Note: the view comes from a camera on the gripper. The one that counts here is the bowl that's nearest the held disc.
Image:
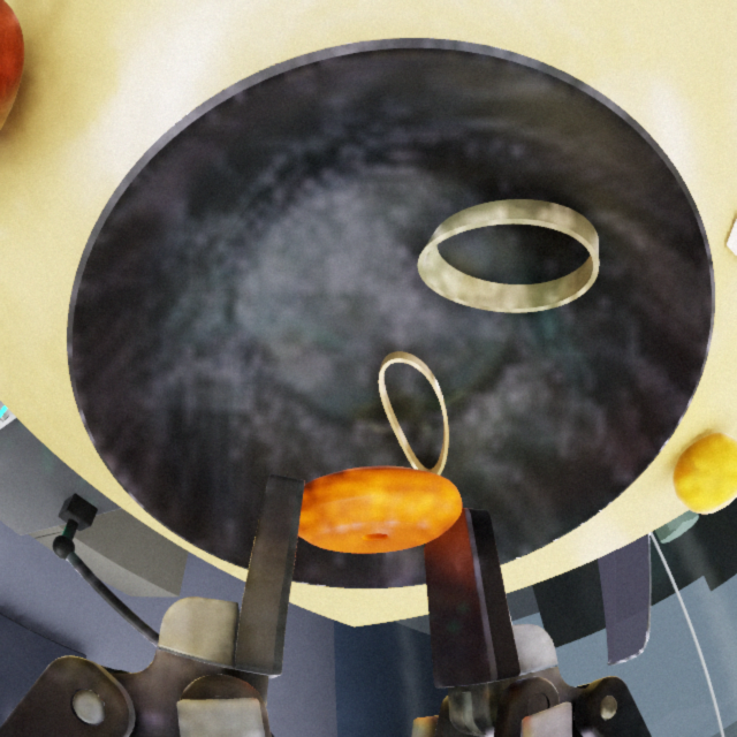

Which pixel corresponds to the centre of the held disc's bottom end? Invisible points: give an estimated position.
(373, 491)
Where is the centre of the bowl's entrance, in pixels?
(424, 471)
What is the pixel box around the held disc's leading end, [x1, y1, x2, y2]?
[302, 459, 443, 513]
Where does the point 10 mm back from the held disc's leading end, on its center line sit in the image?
(376, 532)
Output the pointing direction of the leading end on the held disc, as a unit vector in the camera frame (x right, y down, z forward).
[-0.05, -0.74, 0.67]
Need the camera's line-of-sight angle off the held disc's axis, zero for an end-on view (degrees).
67
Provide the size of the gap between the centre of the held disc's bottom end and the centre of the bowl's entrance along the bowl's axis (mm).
4
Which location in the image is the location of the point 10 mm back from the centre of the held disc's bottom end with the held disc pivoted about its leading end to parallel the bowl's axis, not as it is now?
(376, 529)
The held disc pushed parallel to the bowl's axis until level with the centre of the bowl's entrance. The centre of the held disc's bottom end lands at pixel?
(372, 477)
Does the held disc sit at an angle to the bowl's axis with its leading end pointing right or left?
right
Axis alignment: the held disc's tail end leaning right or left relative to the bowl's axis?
left
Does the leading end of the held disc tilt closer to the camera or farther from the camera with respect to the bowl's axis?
closer
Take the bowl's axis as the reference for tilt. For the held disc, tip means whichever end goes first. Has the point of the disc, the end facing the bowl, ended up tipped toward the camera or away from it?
Toward the camera
